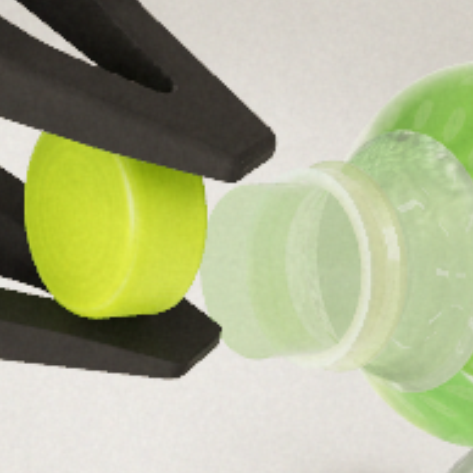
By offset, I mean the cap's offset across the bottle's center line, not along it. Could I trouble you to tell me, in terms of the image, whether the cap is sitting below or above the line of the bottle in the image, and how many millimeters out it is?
Above, 10.2 mm
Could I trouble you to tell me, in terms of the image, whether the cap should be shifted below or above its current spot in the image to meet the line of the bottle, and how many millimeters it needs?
Below, 10.2 mm
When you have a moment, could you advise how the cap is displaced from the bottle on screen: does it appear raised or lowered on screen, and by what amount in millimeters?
Raised, 10.2 mm
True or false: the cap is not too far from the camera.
False
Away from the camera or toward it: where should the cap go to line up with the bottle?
Toward it
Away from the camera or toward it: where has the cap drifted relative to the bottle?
Away from it
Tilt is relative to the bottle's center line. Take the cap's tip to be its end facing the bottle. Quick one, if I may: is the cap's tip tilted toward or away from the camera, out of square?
Away
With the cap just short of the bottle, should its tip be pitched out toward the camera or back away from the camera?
Out toward the camera
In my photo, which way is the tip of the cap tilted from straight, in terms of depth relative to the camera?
Away from the camera
